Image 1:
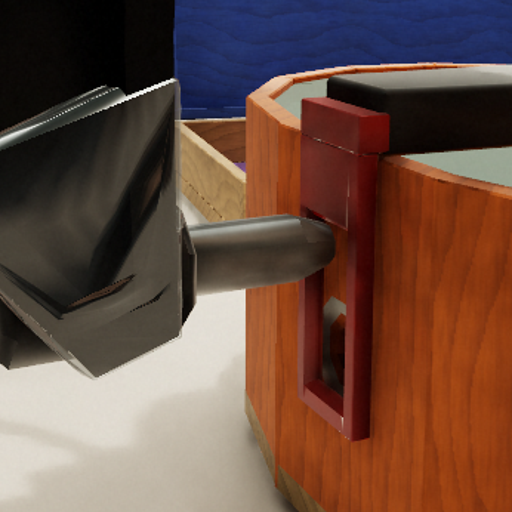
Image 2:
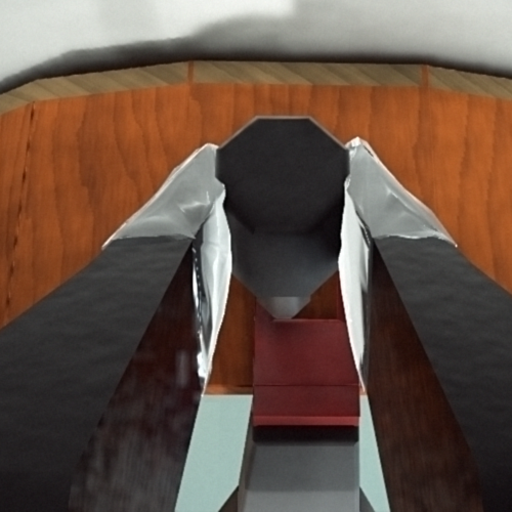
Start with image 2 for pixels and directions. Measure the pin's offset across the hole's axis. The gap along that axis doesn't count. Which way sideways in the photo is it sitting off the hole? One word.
left
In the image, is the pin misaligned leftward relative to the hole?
Yes
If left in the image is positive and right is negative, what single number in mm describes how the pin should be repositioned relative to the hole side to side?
-3 mm
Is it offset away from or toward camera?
Toward
